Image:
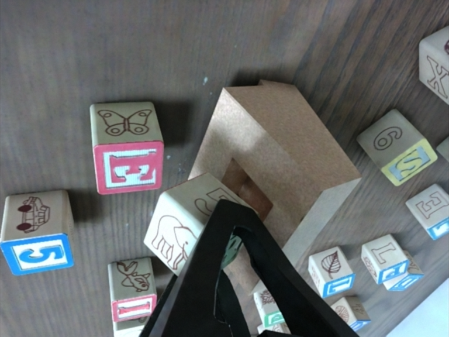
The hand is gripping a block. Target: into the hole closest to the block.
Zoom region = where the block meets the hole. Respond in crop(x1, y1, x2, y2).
crop(100, 80, 290, 270)
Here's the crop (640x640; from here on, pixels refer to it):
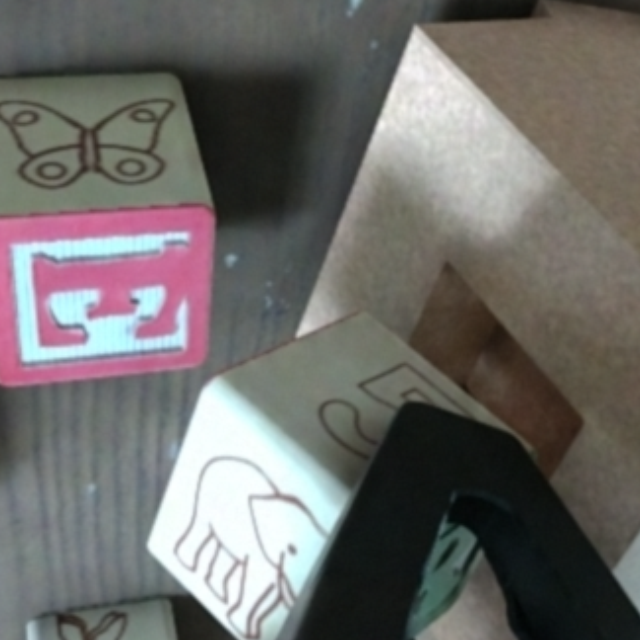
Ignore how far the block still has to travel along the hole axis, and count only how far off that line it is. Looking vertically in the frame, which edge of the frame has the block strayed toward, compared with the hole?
The bottom edge
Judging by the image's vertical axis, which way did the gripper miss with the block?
Down
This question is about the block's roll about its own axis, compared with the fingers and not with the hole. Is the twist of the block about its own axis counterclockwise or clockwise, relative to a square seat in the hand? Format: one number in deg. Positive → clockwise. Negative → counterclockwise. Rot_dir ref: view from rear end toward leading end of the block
-8
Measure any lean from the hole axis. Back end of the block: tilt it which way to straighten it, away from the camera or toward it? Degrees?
Away from the camera, 12°
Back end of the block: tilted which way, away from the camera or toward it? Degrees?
Toward the camera, 12°
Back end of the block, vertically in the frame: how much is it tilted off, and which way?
9°, down
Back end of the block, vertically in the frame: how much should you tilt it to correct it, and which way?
9°, up
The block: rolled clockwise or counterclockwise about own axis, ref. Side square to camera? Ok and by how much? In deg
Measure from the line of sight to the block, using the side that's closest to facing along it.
25° counterclockwise
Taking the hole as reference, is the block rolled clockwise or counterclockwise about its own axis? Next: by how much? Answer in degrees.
3° counterclockwise
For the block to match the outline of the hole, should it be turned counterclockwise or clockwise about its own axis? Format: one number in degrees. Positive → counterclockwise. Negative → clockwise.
-3
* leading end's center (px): (412, 457)
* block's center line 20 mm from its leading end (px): (315, 517)
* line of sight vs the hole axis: 51°
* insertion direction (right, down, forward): [0.77, -0.17, 0.62]
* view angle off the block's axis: 43°
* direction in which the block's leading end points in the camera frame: [0.58, -0.26, 0.77]
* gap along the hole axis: 1.1 cm
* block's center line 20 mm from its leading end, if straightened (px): (287, 498)
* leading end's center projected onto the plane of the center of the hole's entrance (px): (475, 437)
